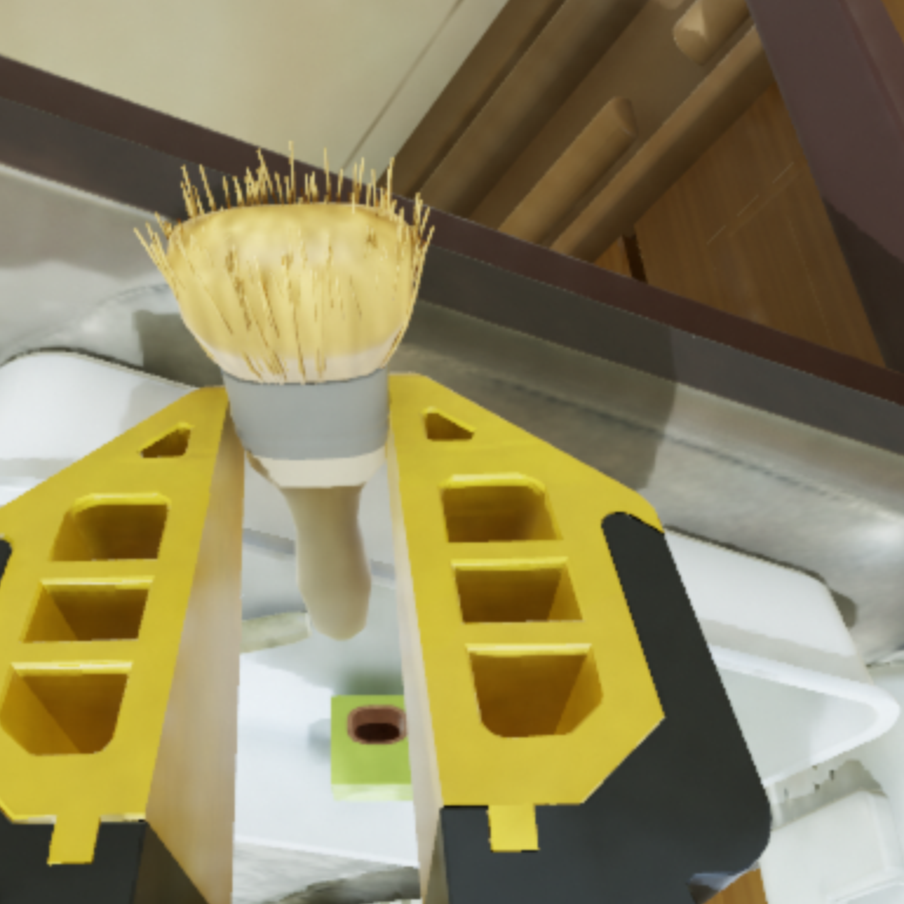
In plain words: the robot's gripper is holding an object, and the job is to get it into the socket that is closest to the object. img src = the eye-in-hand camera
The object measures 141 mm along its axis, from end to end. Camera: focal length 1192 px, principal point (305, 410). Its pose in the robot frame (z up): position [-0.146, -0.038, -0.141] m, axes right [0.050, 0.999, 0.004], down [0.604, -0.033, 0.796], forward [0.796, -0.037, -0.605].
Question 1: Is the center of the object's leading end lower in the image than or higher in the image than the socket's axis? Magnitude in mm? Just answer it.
Lower, 4.5 mm
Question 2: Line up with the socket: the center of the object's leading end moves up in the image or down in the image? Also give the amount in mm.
Up, 4.5 mm
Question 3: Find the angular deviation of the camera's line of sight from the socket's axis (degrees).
10°
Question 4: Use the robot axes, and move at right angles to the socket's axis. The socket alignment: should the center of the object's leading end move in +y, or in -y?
+y
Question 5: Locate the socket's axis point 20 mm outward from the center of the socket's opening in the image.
(377, 711)
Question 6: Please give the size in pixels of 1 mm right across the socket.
3.5
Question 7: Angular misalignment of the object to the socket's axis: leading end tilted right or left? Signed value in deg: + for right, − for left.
+1
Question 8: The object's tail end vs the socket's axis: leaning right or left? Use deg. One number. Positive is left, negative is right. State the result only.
+1
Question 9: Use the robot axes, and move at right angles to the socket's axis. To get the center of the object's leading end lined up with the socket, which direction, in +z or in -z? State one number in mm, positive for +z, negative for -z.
-4.3
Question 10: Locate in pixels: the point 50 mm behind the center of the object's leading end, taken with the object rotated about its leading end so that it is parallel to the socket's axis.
(333, 548)
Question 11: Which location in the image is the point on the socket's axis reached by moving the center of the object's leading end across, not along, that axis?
(380, 606)
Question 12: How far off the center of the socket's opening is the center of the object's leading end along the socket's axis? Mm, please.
Hard to tell from nearly end-on: probably 107 to 144 mm. A side view would settle it.
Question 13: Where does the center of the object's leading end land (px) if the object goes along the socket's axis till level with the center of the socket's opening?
(351, 740)
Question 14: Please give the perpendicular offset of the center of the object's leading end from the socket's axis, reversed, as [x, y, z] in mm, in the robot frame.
[-1.0, 7.6, -4.3]
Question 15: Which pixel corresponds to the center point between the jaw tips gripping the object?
(315, 408)
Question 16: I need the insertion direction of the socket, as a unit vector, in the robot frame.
[0.98, 0.00, -0.22]
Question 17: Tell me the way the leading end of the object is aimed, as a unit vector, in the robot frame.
[0.98, 0.01, -0.21]
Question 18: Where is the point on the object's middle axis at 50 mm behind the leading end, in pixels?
(329, 544)
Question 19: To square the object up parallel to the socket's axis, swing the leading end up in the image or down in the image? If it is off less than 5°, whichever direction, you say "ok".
ok
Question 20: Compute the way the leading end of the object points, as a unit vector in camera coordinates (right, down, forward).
[0.06, 0.43, 0.90]
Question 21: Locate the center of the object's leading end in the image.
(341, 630)
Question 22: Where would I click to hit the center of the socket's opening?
(377, 724)
